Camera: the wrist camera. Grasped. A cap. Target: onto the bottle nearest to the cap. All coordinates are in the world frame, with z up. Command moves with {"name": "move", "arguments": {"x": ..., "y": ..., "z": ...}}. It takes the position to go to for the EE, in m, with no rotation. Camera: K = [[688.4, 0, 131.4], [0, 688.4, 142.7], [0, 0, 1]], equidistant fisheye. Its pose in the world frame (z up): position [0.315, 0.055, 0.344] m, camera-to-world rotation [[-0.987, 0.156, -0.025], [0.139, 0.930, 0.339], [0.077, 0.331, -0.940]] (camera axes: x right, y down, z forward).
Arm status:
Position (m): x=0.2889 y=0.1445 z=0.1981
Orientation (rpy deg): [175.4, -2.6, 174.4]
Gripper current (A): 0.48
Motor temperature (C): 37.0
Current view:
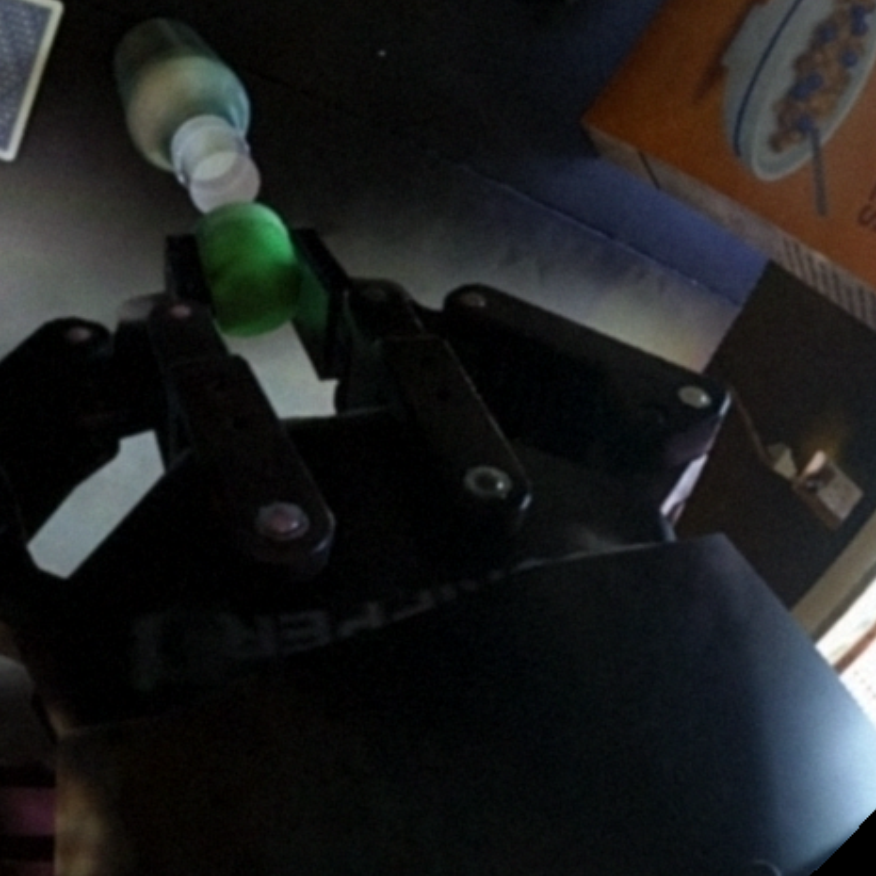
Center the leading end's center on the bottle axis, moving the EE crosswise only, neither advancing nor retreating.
{"name": "move", "arguments": {"x": 0.2854, "y": 0.1421, "z": 0.1981}}
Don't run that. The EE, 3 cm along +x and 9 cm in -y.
{"name": "move", "arguments": {"x": 0.3189, "y": 0.0545, "z": 0.1981}}
